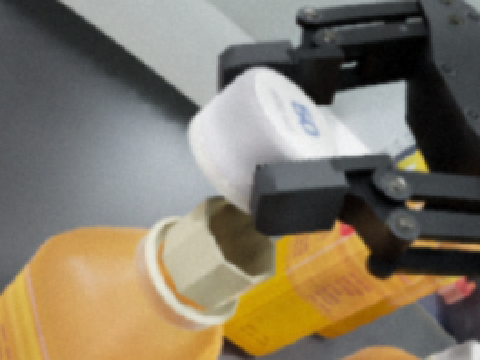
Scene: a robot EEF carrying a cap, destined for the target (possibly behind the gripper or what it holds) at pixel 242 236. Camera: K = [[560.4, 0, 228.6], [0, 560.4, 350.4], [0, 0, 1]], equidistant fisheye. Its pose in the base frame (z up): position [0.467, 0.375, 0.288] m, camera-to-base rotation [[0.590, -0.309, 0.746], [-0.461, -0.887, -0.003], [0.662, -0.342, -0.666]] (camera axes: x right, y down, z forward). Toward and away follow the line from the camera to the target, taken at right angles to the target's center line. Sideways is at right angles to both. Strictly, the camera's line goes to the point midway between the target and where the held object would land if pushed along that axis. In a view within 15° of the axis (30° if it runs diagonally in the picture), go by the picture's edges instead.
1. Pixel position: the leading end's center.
(238, 162)

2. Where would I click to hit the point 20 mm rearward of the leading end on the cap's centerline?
(295, 117)

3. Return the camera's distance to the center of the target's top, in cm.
14.5 cm

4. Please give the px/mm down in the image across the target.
3.9

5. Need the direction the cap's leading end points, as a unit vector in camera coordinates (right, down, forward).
[-0.66, 0.35, 0.67]

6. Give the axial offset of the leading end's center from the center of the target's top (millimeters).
9.4 mm

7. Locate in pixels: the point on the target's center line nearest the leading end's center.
(268, 219)

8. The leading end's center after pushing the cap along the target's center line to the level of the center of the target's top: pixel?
(214, 181)

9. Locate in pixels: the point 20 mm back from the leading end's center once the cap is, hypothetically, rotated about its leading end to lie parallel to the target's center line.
(296, 118)

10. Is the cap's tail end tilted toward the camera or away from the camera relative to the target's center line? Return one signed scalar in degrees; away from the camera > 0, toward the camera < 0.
-0.1

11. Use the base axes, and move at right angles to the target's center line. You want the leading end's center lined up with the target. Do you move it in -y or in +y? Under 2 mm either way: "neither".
-y

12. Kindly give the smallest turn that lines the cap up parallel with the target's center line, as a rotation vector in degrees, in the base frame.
[1, 0, 0]

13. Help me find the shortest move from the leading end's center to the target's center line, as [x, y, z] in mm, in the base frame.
[-0.7, -16.6, 0.0]

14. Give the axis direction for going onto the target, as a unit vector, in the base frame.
[0.00, 0.00, -1.00]

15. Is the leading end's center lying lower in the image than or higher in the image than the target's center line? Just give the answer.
higher

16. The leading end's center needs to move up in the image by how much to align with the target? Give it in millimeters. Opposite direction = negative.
-15.8

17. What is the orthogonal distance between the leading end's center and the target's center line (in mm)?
16.6 mm
